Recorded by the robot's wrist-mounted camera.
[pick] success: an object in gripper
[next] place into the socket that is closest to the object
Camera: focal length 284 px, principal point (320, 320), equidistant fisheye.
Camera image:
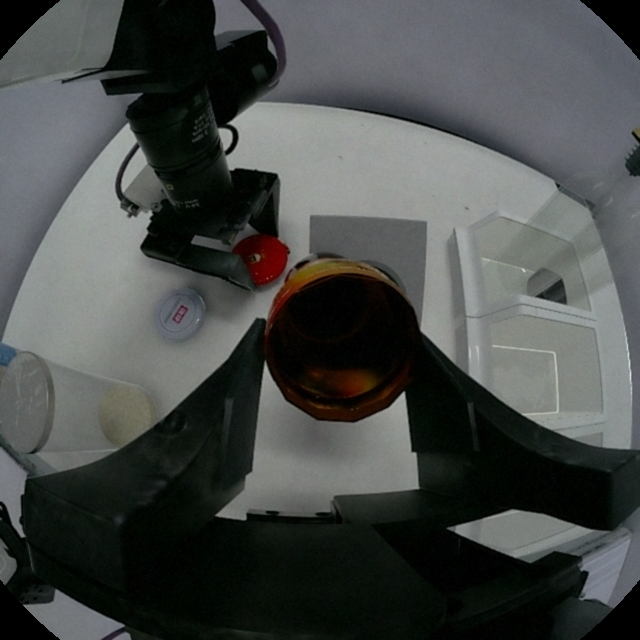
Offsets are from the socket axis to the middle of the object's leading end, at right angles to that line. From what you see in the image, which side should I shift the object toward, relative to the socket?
The right

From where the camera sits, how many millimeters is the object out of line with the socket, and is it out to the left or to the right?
36.6 mm, to the left

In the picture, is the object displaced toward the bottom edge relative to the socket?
No

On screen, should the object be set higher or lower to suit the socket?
lower
